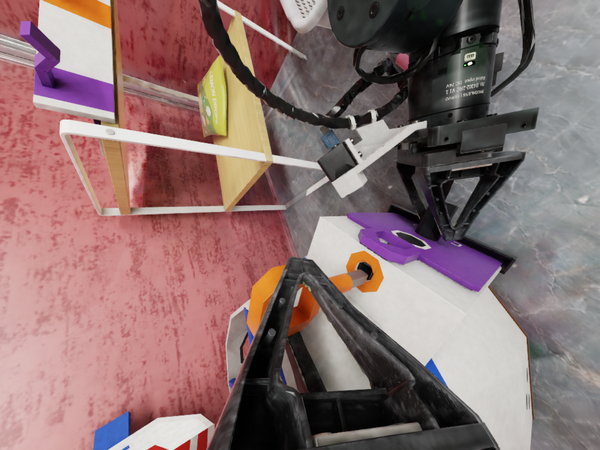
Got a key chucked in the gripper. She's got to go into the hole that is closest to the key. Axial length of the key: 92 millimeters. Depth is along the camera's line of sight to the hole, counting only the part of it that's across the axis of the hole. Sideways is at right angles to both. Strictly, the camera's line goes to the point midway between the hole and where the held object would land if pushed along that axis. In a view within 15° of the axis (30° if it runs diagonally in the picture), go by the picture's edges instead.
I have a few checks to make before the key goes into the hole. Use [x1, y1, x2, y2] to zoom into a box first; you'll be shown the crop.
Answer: [310, 220, 410, 320]
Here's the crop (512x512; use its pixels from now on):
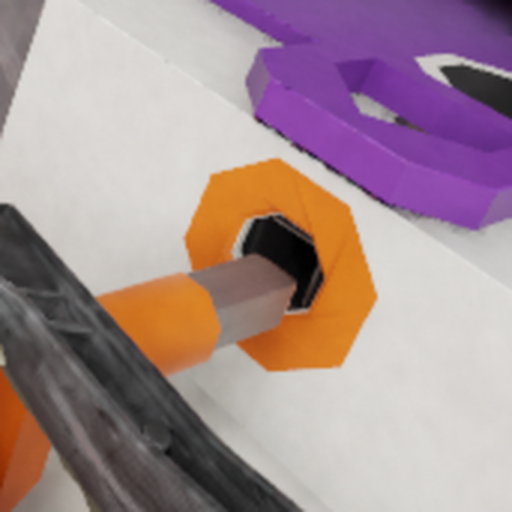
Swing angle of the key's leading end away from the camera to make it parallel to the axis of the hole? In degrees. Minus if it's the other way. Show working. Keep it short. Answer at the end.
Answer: Leading end at (277, 285)
30 mm back along its center line: (145, 330)
If it were straight, that would be at (147, 331)
The difference has a component of 2.5 px further from the camera
At about 5.44 px/mm, that's 2.5 / 5.44 = 0.5 mm
Its tail end leans asin(0.5 / 30) = 1° that way, so its leading end points nearer to the camera
Final answer: +1
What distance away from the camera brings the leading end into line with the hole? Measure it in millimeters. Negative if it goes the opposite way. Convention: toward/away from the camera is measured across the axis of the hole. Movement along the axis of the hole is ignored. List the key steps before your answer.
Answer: Leading end at (277, 285), hole at (272, 265)
Gap along the axis ≈ 4.5 mm
Pushed straight in, it lands at (293, 279)
Its miss has a component of 13.9 px nearer to the camera
Scale that way ≈ 5.32 px/mm
Offset = 13.9 / 5.32 = 2.6 mm
Final answer: +2.6
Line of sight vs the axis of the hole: 36°
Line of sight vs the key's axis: 37°
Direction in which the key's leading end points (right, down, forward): [0.79, -0.05, 0.62]
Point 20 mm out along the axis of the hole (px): (193, 292)
